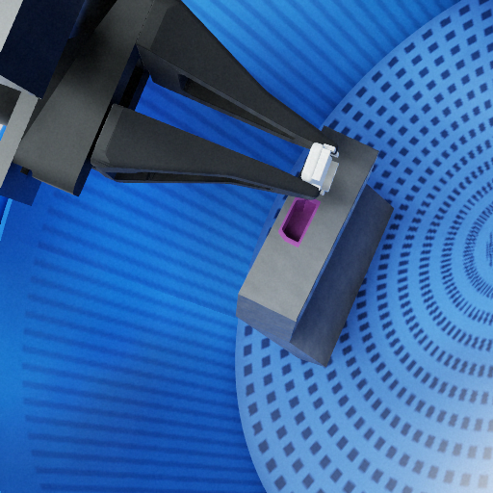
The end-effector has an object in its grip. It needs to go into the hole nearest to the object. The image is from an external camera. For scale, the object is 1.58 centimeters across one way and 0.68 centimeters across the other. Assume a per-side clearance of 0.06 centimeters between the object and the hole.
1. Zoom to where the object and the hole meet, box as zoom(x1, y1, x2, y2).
zoom(220, 130, 370, 280)
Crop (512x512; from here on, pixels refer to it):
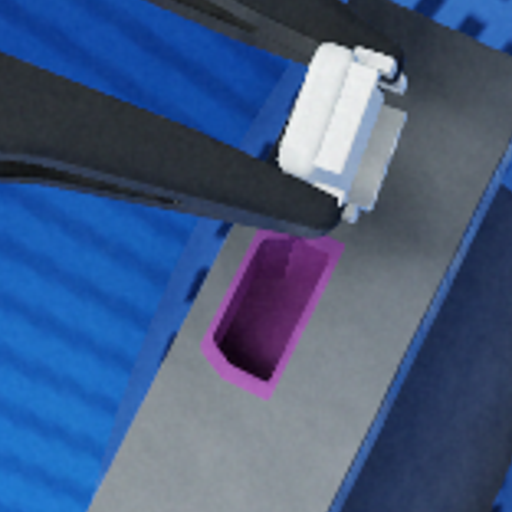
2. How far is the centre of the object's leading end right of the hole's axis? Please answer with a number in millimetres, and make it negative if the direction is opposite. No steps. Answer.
5.3
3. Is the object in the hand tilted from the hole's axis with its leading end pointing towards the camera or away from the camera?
Away
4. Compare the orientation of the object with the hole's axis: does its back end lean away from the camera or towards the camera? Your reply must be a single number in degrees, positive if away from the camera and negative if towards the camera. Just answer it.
-13.1
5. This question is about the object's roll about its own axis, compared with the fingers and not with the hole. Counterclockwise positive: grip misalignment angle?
+2.5°
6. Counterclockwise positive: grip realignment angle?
-2.5°
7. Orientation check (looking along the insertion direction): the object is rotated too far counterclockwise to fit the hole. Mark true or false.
True
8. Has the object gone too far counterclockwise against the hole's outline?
Yes
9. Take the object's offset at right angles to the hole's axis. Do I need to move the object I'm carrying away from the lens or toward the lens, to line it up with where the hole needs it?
I need to move it toward the lens.
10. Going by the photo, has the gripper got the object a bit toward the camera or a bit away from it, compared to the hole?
A bit away from the camera, 6.6 mm.
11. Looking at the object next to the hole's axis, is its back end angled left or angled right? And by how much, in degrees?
10.7 degrees left
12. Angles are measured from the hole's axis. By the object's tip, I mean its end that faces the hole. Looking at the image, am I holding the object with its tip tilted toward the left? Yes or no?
No
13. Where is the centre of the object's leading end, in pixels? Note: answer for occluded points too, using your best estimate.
(360, 154)
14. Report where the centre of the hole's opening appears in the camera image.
(268, 303)
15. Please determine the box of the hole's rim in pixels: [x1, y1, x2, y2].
[213, 238, 327, 382]
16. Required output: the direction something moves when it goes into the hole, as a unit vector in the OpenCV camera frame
[-0.03, 0.29, 0.96]
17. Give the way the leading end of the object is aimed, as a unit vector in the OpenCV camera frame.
[0.20, 0.12, 0.97]
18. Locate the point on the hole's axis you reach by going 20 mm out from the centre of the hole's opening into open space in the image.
(283, 246)
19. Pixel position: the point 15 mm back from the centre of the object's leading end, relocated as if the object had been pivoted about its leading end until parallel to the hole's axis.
(375, 102)
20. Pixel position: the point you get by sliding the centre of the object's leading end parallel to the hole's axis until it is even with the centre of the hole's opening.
(328, 262)
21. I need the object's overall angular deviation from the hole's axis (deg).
16.8
